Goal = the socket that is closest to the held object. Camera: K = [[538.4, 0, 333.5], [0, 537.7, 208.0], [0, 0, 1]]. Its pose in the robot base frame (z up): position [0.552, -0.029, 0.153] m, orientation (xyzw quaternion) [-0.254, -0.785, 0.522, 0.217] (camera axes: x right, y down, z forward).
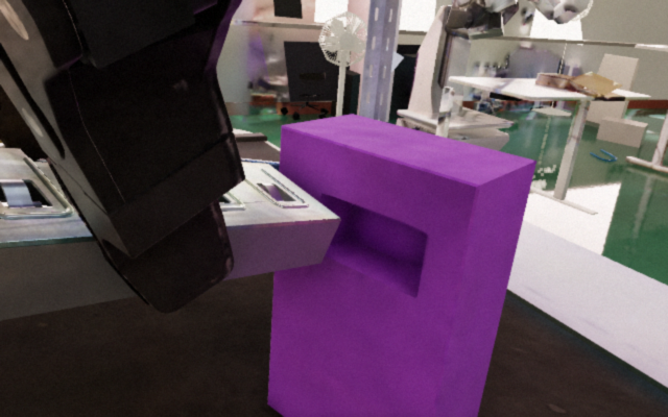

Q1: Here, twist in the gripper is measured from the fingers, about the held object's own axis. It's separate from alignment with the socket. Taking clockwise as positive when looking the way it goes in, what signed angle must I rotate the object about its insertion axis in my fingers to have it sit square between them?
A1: -4°

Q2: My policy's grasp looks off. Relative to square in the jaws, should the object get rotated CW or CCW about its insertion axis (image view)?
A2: CCW

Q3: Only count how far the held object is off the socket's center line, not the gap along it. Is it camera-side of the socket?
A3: No.
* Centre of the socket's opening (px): (366, 242)

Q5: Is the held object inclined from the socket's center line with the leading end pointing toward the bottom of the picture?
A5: Yes

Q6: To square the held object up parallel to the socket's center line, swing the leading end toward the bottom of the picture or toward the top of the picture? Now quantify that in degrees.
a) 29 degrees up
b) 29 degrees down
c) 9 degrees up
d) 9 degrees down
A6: c

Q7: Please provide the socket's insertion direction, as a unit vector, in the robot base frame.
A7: [-0.98, -0.18, 0.00]

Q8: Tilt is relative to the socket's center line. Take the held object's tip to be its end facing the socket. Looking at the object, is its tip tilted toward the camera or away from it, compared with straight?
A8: away

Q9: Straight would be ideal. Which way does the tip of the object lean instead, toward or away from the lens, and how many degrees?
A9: Away from the lens, 8°

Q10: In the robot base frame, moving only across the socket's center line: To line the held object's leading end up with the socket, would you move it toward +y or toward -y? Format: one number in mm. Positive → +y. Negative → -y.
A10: 24

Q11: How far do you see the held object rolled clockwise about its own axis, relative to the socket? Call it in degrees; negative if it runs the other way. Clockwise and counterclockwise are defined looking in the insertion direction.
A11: 14

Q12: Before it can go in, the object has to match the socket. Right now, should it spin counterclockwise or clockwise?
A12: counterclockwise

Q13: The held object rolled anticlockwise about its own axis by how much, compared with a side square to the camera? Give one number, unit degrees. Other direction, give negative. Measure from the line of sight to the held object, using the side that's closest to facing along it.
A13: -34

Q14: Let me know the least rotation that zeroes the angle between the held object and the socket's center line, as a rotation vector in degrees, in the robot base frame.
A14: [-2, 12, -1]
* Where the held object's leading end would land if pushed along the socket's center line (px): (300, 210)
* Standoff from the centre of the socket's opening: 2 mm

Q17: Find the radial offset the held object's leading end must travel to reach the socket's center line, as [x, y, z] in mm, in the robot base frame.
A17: [-4.4, 24.1, -1.6]
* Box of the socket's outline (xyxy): [315, 190, 428, 299]
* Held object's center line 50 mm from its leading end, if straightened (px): (137, 264)
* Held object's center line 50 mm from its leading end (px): (142, 221)
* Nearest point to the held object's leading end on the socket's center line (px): (362, 244)
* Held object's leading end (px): (296, 211)
